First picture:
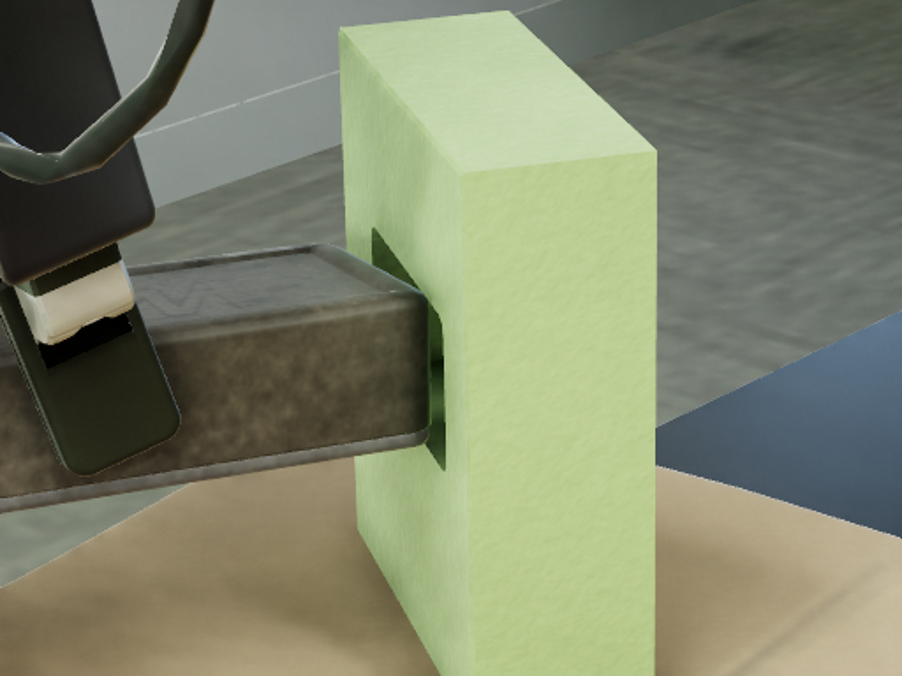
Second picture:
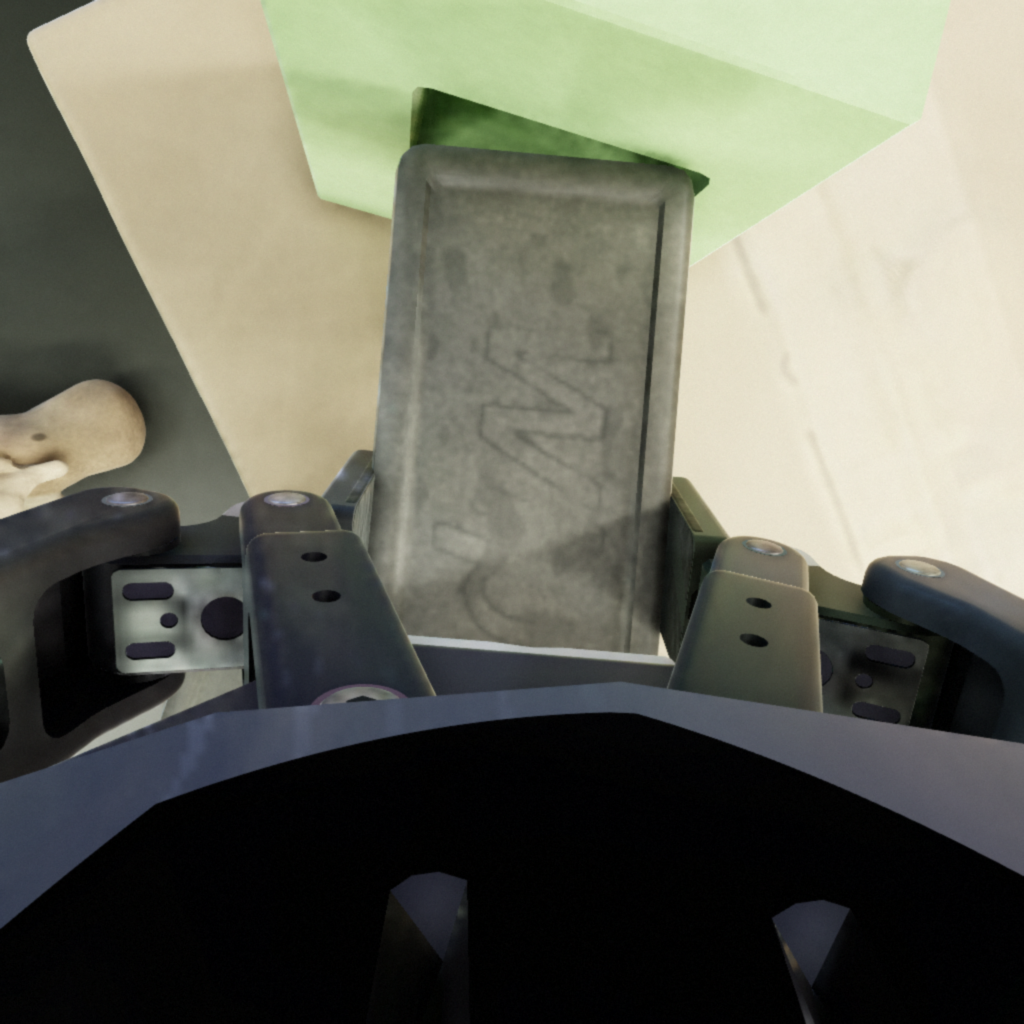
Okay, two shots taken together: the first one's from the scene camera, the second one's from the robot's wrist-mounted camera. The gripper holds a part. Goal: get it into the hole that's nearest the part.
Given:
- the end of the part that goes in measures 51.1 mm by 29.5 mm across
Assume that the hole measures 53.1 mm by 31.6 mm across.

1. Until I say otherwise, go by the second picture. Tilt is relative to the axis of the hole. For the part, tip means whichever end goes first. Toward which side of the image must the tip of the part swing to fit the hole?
Right

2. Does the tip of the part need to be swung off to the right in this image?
Yes.

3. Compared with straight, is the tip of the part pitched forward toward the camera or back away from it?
The tip is pitched back away from the camera.

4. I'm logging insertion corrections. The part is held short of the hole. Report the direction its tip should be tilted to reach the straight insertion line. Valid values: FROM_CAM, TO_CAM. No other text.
TO_CAM

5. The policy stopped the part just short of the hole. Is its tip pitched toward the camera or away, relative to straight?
Its tip is pitched away from the camera.

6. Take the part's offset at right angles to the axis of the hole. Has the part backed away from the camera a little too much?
No

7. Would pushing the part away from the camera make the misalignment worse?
No

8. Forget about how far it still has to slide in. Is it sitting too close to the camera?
Yes

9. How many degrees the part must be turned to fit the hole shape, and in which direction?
7.1° clockwise

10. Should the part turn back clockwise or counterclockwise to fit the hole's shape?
clockwise
